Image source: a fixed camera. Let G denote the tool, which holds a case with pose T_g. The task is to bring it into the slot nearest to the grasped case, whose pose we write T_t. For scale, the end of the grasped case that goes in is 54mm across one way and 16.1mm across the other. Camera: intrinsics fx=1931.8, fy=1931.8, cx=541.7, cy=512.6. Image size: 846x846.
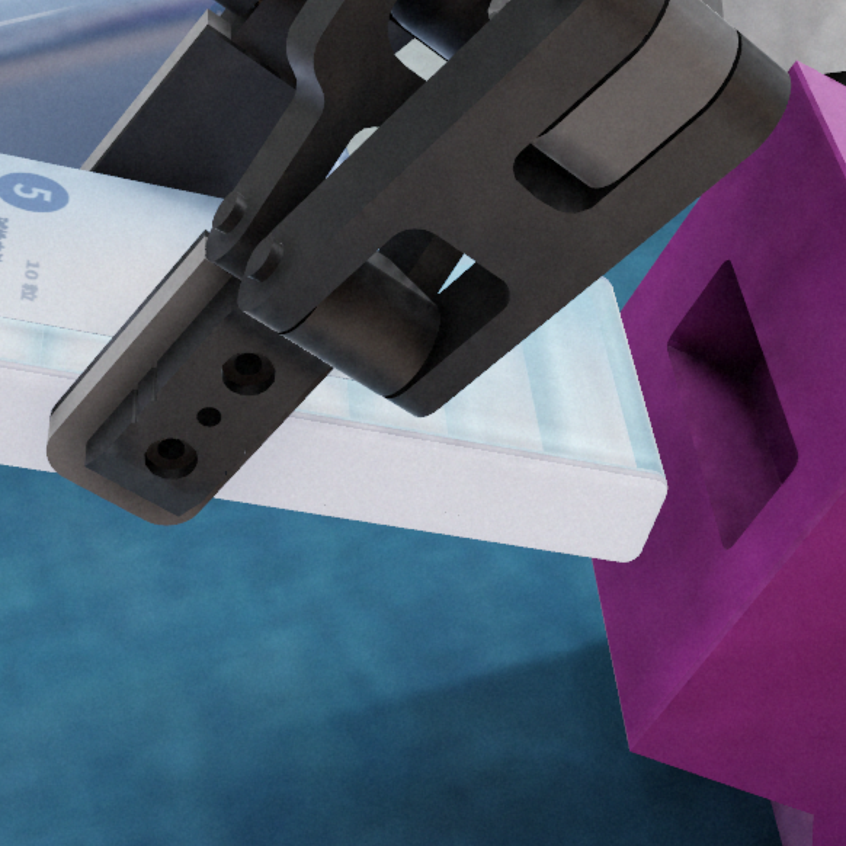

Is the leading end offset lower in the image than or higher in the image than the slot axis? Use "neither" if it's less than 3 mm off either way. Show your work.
Leading end at (626, 414), slot at (727, 396)
Gap along the axis ≈ 20.1 mm
Pushed straight in, it lands at (733, 460)
Its miss has a component of 56.0 px down in the image
Scale that way ≈ 6.31 px/mm
Offset = 56.0 / 6.31 = 8.9 mm
=> lower

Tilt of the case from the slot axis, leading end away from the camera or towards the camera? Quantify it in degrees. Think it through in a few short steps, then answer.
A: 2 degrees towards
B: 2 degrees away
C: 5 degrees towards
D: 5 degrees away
If it were straight, the case would be seen about 66° from end-on
It's seen about 71° from end-on
Its back end leans 71 - 66 = 5° away from the camera, so its leading end points towards the camera
=> C

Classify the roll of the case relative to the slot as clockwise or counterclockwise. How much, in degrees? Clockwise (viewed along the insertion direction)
clockwise, 1 degree

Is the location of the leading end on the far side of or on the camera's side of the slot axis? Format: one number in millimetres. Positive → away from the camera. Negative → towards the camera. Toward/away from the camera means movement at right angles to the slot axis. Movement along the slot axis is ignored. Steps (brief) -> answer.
Leading end at (626, 414), slot at (727, 396)
Gap along the axis ≈ 20.1 mm
Pushed straight in, it lands at (733, 460)
Its miss has a component of 31.7 px towards the camera
Scale that way ≈ 2.9 px/mm
Offset = 31.7 / 2.9 = 10.9 mm
=> -10.9

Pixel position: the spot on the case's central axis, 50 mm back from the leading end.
(305, 353)

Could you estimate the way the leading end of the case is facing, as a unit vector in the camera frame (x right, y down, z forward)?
[0.94, 0.16, 0.29]

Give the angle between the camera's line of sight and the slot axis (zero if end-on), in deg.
63 degrees

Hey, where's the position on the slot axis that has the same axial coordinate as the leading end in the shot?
(622, 350)
